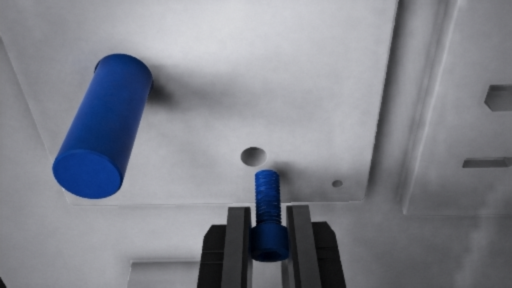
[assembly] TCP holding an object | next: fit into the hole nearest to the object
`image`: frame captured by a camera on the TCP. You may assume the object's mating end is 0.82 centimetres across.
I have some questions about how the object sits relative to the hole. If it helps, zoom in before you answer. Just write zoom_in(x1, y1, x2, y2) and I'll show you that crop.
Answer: zoom_in(180, 90, 330, 240)
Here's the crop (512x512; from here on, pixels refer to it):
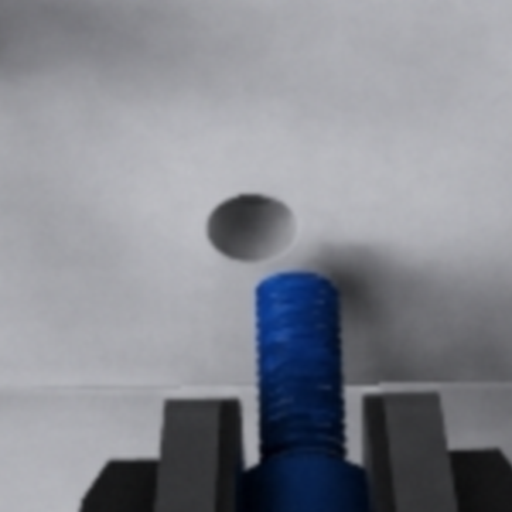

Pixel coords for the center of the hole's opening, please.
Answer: (252, 229)

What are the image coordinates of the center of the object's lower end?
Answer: (297, 291)

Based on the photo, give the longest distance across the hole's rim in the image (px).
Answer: 89

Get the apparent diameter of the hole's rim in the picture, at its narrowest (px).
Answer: 66

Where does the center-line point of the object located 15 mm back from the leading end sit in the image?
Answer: (302, 430)

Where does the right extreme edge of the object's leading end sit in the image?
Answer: (339, 290)

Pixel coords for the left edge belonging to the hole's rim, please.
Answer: (207, 230)

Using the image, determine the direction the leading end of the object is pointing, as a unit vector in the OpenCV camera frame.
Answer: [-0.02, -0.84, 0.55]

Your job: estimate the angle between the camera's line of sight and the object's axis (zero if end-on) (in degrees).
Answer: 61

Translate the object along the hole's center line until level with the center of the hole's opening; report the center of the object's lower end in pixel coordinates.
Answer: (296, 260)

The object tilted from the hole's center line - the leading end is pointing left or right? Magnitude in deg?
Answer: 1° left

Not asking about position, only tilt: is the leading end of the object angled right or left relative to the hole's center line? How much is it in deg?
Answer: 1° left

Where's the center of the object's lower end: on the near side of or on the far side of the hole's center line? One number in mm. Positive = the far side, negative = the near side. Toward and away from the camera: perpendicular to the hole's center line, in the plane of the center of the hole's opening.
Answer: 4

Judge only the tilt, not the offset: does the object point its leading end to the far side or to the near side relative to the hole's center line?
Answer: Near side

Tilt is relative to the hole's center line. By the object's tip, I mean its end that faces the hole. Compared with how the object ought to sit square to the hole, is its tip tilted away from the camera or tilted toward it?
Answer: Toward it
